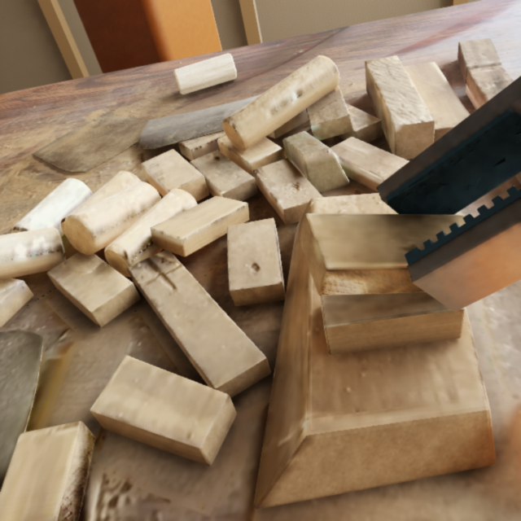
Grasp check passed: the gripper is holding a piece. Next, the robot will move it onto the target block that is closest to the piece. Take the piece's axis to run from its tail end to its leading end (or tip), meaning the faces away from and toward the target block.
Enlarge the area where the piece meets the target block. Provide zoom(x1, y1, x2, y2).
zoom(220, 140, 490, 410)
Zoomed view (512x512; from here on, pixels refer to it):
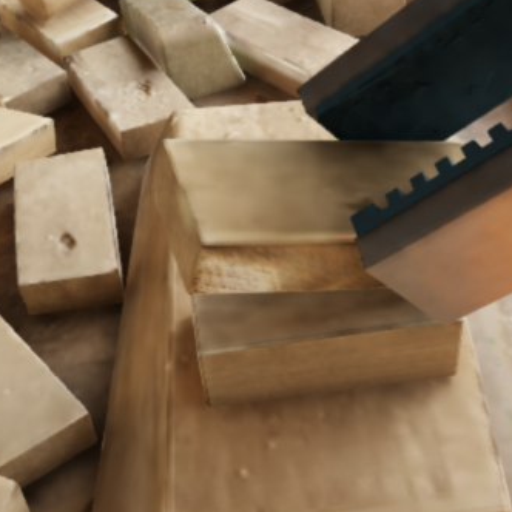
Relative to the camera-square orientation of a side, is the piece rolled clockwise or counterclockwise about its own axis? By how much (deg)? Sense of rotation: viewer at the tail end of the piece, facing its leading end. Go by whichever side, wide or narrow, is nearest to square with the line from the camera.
Counterclockwise, 32.3°
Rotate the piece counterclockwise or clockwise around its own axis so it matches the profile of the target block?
Clockwise
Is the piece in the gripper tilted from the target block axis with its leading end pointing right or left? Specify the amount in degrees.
Left, 17.4°
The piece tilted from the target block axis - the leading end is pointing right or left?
Left
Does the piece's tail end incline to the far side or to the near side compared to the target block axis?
Near side
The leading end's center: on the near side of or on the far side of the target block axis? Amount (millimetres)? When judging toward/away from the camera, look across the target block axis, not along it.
Far side, 0.5 mm
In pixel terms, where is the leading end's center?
(315, 239)
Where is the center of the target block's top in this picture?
(315, 285)
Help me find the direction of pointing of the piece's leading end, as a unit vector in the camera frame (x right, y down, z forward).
[-0.10, 0.66, 0.75]
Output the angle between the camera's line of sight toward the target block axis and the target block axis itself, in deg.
43.9°
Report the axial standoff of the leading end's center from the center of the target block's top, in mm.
10.6 mm
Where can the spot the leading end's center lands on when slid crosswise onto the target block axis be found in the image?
(313, 241)
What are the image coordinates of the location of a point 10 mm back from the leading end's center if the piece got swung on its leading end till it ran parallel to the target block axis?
(313, 194)
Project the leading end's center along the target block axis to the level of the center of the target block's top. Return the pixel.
(316, 283)
